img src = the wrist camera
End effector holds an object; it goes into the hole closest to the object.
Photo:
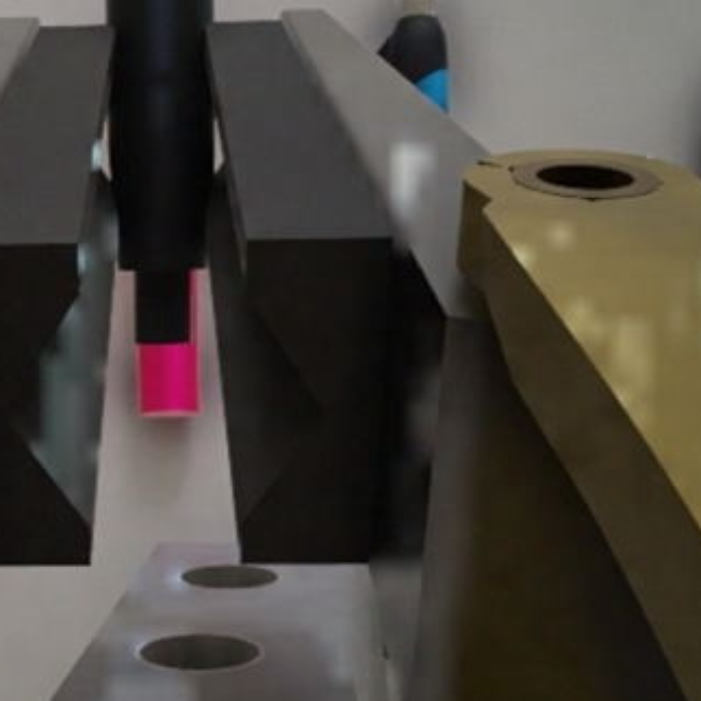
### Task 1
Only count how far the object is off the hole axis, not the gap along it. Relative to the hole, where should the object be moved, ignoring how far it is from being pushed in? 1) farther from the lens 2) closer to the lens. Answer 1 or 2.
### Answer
2
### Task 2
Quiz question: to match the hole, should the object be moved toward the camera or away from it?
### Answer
Toward it
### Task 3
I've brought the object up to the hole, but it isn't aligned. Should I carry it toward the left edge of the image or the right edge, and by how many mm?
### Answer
The right edge, 3.0 mm
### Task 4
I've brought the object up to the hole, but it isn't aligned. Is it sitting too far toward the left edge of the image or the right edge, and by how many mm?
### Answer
The left edge, 3.0 mm
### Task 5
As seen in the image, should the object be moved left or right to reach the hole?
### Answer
Right
